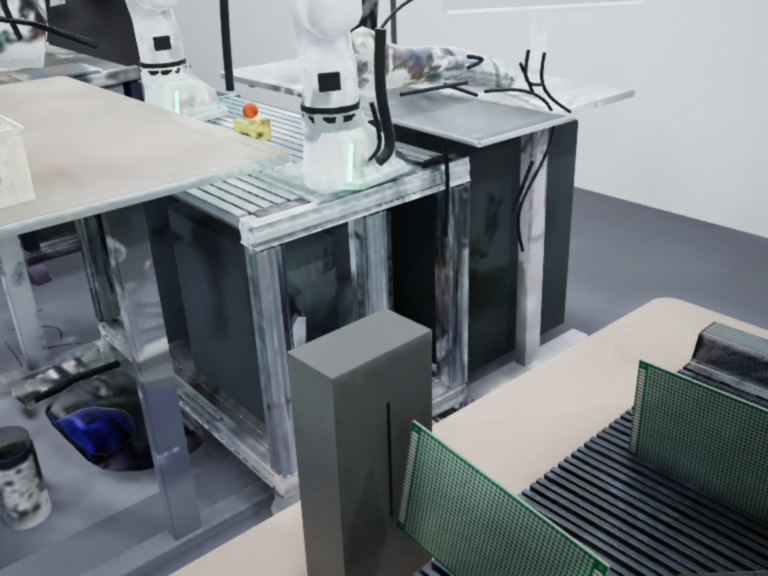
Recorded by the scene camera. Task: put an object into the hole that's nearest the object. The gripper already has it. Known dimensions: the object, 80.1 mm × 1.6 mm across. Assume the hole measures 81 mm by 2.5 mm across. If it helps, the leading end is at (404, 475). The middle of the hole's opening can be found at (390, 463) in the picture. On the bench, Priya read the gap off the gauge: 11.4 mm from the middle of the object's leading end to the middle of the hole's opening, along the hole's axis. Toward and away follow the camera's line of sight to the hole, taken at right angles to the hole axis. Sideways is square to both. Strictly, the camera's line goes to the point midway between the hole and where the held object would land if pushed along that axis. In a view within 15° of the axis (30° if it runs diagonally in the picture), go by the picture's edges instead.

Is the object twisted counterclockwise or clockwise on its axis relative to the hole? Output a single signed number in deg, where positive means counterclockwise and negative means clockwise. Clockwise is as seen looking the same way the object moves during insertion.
-1
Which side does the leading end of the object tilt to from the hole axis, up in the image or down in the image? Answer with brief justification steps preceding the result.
Leading end at (404, 475)
50 mm back along its center line: (473, 530)
If it were straight, that would be at (473, 520)
The difference has a component of 8.6 px down in the image
At about 1.99 px/mm, that's 8.6 / 1.99 = 4.3 mm
Its rear end leans asin(4.3 / 50) = 5° that way, so its leading end points up in the image
So: Up
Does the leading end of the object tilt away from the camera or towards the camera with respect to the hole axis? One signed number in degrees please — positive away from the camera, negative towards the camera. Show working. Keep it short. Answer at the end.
Leading end at (404, 475)
50 mm back along its center line: (473, 530)
If it were straight, that would be at (473, 520)
The difference has a component of 6.9 px away from the camera
At about 0.96 px/mm, that's 6.9 / 0.96 = 7.2 mm
Its rear end leans asin(7.2 / 50) = 8° that way, so its leading end points towards the camera
So: -8
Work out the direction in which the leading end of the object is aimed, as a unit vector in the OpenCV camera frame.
[-0.69, -0.44, 0.57]
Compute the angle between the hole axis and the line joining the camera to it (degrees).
54°
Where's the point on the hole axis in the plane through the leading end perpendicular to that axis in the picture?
(404, 472)
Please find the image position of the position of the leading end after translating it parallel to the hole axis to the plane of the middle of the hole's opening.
(390, 465)
